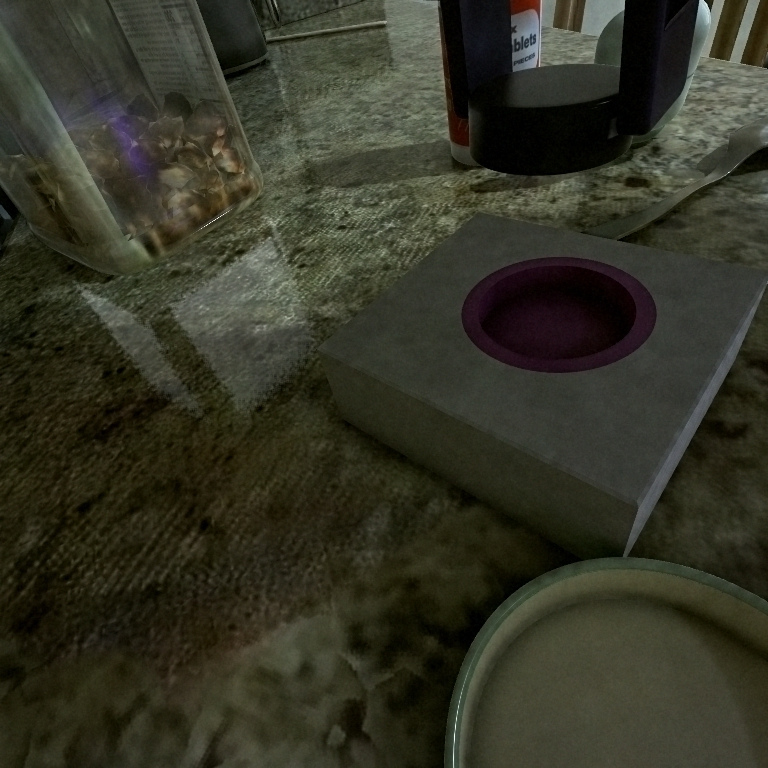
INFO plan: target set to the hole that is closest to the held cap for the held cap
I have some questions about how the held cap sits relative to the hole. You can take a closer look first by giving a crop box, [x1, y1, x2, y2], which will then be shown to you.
[360, 10, 740, 390]
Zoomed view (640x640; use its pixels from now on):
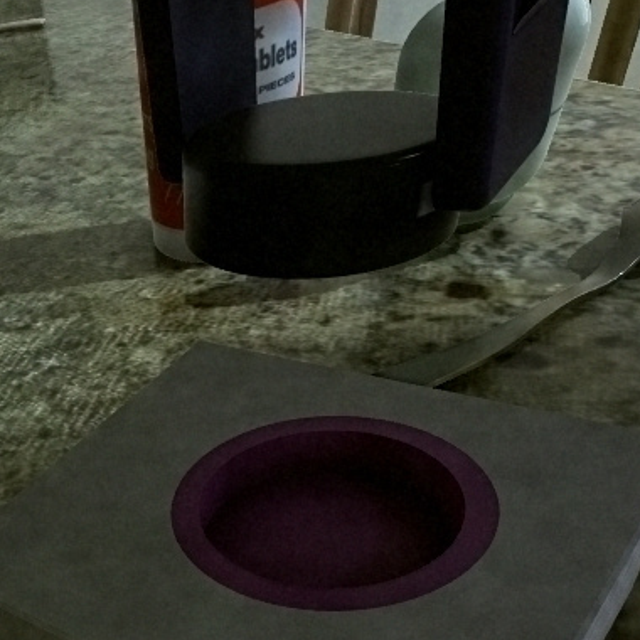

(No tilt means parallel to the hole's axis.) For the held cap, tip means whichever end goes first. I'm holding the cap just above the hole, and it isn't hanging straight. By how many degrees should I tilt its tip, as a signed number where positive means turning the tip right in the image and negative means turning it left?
2.0°

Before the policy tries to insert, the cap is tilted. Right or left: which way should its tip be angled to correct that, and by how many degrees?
Right, 2.0 degrees

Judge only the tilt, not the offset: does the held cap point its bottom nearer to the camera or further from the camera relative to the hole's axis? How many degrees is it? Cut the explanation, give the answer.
nearer, 3.0°

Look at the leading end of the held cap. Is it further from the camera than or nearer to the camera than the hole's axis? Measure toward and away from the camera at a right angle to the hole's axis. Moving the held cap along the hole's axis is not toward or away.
further

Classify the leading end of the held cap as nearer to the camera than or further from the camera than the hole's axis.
further

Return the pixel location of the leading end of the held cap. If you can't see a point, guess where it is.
(315, 229)

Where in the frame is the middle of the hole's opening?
(326, 501)

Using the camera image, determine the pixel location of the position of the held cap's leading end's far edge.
(318, 187)

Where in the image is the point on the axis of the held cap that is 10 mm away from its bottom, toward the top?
(321, 157)

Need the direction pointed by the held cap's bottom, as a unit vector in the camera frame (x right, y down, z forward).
[0.14, 0.72, 0.68]

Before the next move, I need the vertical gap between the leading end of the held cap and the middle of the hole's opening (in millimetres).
34.9 mm

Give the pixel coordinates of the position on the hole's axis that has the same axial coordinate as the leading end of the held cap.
(339, 296)

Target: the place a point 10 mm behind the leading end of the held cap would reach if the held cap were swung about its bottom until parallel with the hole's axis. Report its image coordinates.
(318, 159)

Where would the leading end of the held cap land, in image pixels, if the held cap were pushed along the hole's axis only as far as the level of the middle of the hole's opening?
(307, 423)
